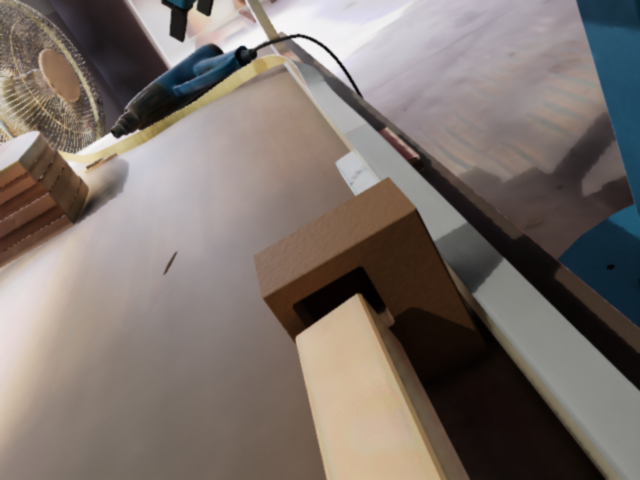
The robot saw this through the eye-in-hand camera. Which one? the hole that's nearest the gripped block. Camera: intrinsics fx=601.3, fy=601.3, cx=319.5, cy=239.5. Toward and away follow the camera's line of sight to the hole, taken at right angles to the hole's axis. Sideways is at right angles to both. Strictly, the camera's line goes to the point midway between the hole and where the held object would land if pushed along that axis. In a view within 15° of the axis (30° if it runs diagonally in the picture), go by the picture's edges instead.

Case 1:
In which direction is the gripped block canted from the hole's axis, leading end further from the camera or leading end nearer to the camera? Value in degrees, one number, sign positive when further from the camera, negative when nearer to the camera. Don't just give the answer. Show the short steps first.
If it were straight, the gripped block would be seen about 37° from end-on
It's seen about 35° from end-on
Its tail end leans 37 - 35 = 2° nearer to the camera, so its leading end points further from the camera
Final answer: 2
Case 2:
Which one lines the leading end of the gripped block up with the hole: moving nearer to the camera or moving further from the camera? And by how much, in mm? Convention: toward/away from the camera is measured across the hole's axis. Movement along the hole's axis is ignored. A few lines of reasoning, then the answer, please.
Leading end at [348, 340], hole at [344, 314]
Gap along the axis ≈ 9.5 mm
Pushed straight in, it lands at [343, 328]
Its miss has a component of 12.1 px further from the camera
Scale that way ≈ 1.89 px/mm
Offset = 12.1 / 1.89 = 6.4 mm
Final answer: 6.4 mm nearer
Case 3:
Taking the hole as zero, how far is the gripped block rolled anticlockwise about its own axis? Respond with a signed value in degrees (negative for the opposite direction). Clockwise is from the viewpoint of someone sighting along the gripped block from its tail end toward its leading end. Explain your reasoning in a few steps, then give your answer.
Across its leading end, its midline runs from [317, 362] to [380, 318]
Matched to the hole, that would run from [314, 359] to [382, 321]
So it's rolled about 7° anticlockwise
Final answer: 7
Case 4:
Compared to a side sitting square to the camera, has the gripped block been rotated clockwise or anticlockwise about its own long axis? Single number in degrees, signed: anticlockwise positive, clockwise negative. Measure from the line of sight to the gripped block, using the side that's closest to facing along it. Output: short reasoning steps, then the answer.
Across its leading end, its midline runs from [317, 362] to [380, 318]
Square to the camera, that would run from [311, 354] to [385, 326]
So it's rolled about 17° anticlockwise
Final answer: 17
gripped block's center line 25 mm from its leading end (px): [361, 375]
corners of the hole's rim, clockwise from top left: [290, 305], [361, 264], [396, 322], [329, 360]
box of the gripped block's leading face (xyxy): [293, 290, 401, 386]
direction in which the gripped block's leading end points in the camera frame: [-0.16, -0.40, 0.90]
